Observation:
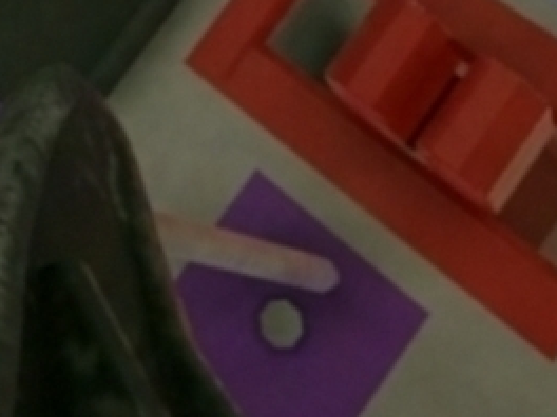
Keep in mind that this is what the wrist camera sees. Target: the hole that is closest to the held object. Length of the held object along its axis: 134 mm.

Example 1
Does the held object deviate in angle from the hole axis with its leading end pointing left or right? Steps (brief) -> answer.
Leading end at [331, 277]
50 mm back along its center line: [174, 236]
If it were straight, that would be at [275, 263]
The difference has a component of 101.9 px left
At about 7.54 px/mm, that's 101.9 / 7.54 = 13.5 mm
Its tail end leans asin(13.5 / 50) = 16° that way, so its leading end points right
Final answer: right

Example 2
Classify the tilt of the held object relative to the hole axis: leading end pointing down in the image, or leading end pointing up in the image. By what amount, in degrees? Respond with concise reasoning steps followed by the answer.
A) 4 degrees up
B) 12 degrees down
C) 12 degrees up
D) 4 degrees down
Leading end at [331, 277]
50 mm back along its center line: [174, 236]
If it were straight, that would be at [275, 263]
The difference has a component of 30.1 px up in the image
At about 8.32 px/mm, that's 30.1 / 8.32 = 3.6 mm
Its tail end leans asin(3.6 / 50) = 4° that way, so its leading end points down in the image
Final answer: D

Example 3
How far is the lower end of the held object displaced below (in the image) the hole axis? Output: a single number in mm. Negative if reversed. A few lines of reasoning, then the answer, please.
Leading end at [331, 277], hole at [278, 324]
Gap along the axis ≈ 3.2 mm
Pushed straight in, it lands at [334, 277]
Its miss has a component of 45.8 px up in the image
Scale that way ≈ 6.83 px/mm
Offset = 45.8 / 6.83 = 6.7 mm
Final answer: -6.7
